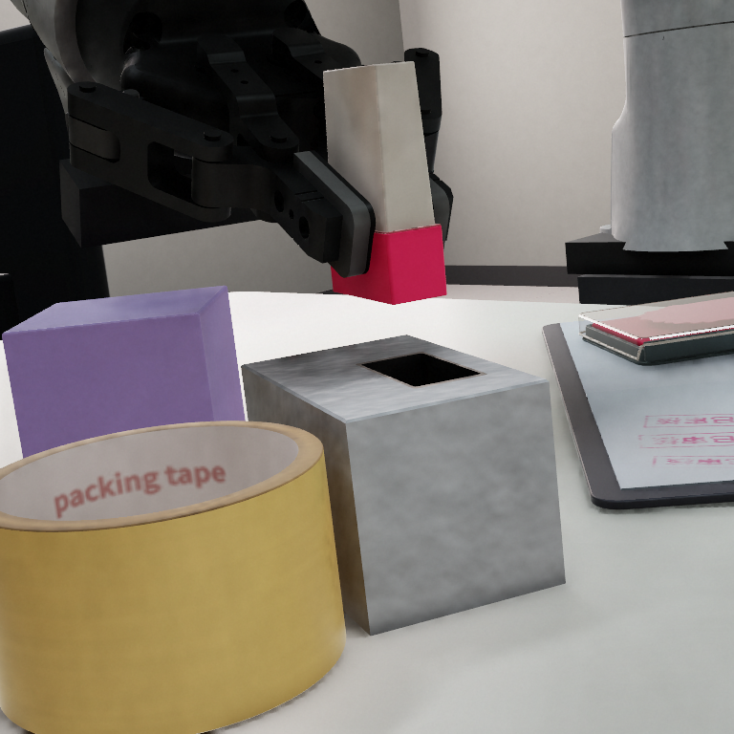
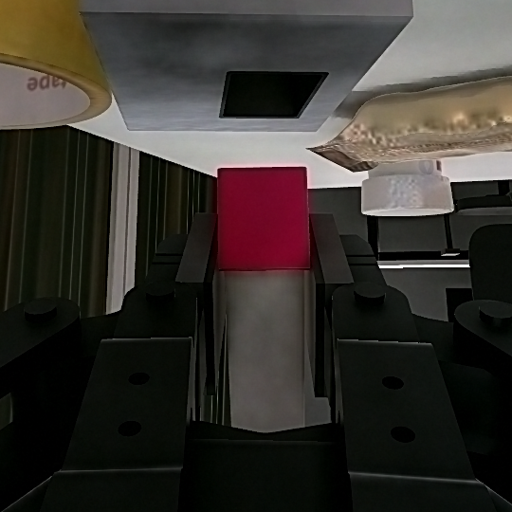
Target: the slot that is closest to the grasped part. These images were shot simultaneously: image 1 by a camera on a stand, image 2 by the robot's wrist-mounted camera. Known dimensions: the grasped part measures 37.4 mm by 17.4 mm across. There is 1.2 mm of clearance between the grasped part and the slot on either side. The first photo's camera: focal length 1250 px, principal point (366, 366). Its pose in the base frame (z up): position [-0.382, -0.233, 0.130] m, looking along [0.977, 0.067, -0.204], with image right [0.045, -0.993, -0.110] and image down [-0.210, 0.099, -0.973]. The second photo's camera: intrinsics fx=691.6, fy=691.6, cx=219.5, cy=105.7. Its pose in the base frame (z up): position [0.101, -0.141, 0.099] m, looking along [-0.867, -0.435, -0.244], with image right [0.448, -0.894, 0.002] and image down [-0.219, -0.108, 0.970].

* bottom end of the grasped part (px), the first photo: (388, 293)
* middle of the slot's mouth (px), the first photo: (418, 368)
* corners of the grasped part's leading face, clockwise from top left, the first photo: (332, 291), (383, 282), (448, 295), (392, 305)
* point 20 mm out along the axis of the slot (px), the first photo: (411, 298)
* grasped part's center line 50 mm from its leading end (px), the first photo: (371, 114)
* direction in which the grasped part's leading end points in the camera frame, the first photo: [0.10, 0.97, 0.22]
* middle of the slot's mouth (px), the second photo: (267, 98)
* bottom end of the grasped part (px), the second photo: (262, 178)
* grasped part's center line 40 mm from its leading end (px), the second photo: (266, 371)
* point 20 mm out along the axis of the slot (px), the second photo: (268, 180)
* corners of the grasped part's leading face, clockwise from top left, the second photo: (216, 167), (307, 166), (297, 187), (226, 188)
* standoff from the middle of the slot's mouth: 21.0 mm
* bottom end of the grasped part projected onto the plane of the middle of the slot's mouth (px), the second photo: (260, 86)
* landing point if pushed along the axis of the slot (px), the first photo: (396, 365)
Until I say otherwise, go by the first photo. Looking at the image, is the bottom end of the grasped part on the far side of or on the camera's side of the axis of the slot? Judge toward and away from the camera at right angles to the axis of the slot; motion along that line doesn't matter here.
far side
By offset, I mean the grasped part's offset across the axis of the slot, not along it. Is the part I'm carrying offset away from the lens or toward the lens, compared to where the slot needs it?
It's offset away from the lens.
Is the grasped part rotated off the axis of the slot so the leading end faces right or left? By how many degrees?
left, 1°
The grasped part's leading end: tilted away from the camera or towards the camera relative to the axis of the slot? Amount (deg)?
away, 1°
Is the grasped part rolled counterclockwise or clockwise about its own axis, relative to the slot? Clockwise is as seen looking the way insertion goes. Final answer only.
counterclockwise
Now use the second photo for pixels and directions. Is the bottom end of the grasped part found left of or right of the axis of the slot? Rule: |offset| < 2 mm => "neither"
neither
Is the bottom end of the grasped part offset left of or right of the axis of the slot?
left
